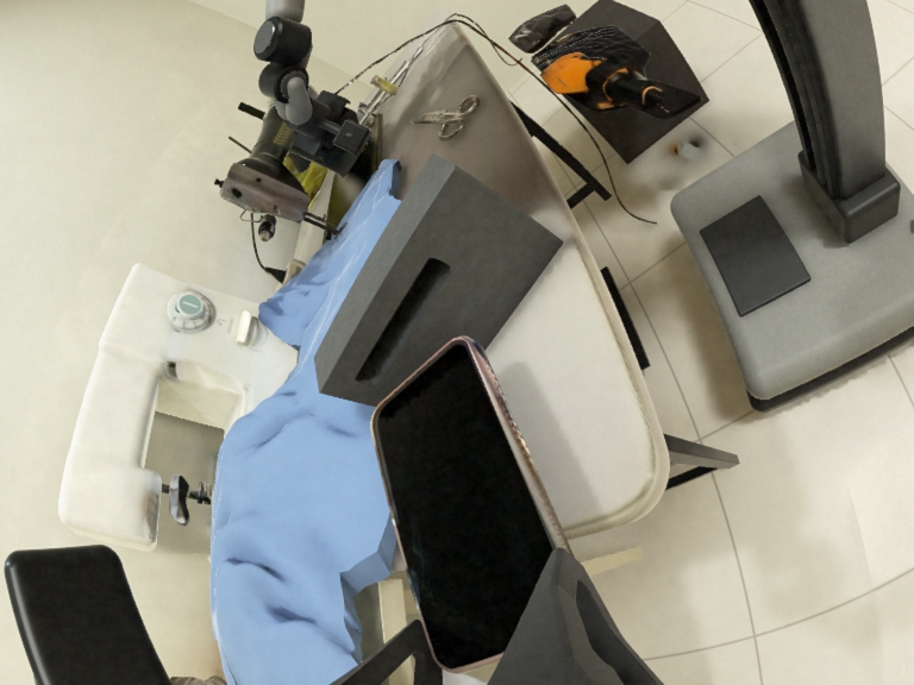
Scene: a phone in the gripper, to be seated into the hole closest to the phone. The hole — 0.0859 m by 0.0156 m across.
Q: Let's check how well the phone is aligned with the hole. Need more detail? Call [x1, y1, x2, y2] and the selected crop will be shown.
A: [240, 100, 750, 610]
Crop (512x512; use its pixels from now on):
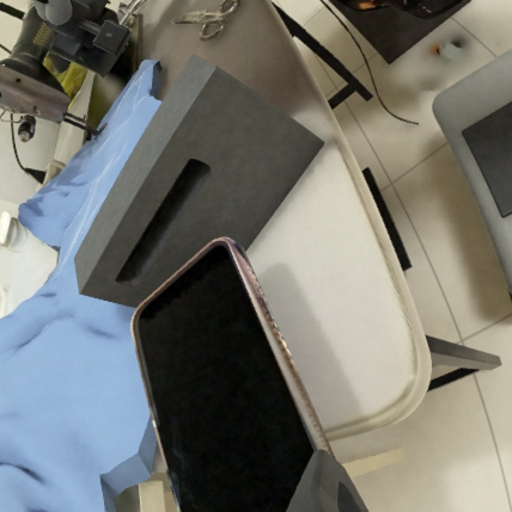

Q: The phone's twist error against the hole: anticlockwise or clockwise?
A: The twist error is clockwise.

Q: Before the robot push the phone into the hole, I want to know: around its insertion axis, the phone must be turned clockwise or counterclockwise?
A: Counterclockwise

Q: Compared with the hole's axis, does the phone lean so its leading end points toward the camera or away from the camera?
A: toward

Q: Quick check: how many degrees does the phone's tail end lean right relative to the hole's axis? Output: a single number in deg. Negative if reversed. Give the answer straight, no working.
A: -5.9

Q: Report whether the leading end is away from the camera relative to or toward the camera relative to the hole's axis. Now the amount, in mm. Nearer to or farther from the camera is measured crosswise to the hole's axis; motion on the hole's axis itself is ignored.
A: away, 23.8 mm

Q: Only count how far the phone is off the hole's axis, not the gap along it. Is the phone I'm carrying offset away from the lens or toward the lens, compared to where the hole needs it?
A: It's offset away from the lens.
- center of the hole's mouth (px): [161, 227]
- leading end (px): [178, 276]
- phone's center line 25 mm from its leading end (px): [189, 311]
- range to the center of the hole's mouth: 22.0 cm
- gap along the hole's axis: 15.7 mm
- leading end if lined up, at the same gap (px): [168, 244]
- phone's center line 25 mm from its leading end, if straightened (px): [192, 307]
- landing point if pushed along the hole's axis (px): [170, 259]
